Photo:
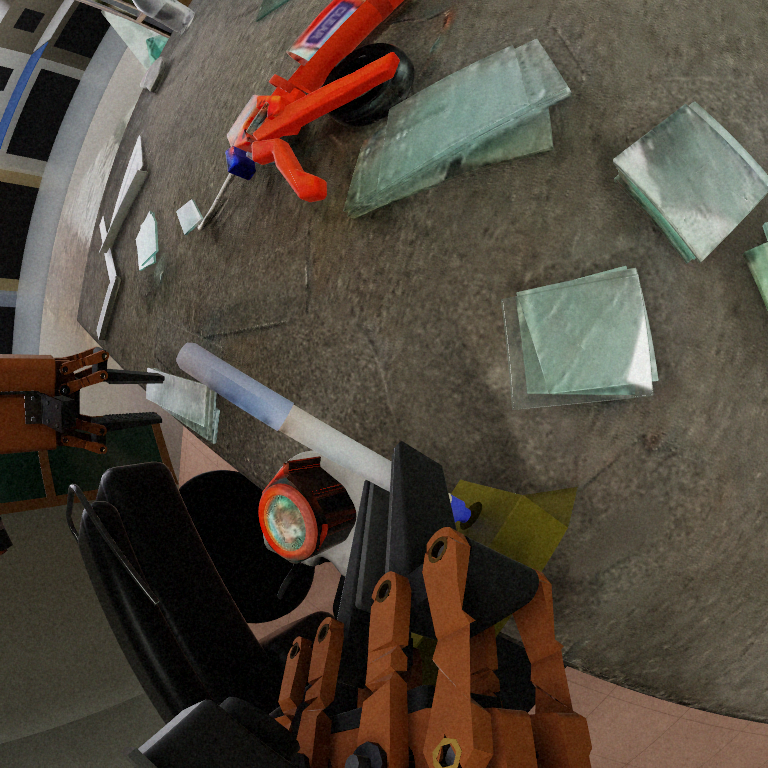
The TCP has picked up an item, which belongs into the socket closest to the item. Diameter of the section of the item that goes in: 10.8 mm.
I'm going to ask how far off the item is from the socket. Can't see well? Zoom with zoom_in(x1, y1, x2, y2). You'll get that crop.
zoom_in(430, 460, 530, 560)
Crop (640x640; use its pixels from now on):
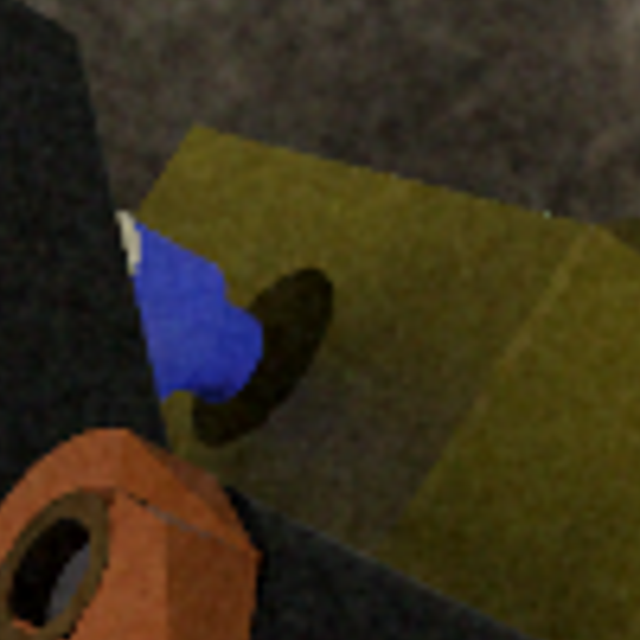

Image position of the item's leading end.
(229, 358)

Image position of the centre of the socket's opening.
(261, 356)

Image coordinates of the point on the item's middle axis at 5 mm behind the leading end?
(175, 331)

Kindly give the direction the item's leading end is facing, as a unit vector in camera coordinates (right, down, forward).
[0.82, 0.52, 0.25]

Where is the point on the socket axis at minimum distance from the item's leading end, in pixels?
(245, 344)

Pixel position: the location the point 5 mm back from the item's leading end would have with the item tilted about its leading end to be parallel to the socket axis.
(174, 321)

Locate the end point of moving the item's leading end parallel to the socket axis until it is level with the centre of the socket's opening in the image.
(245, 369)

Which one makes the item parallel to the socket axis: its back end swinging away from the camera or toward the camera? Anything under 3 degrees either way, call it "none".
away

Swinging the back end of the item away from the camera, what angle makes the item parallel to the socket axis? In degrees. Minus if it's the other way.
+10

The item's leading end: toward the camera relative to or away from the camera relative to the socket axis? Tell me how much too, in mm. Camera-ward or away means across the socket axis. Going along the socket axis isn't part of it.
away, 0.9 mm

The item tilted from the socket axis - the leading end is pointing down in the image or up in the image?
up

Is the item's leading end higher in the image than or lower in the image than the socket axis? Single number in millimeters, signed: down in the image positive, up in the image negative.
+1.4

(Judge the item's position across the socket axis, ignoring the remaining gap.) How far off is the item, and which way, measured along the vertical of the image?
1.4 mm toward the bottom
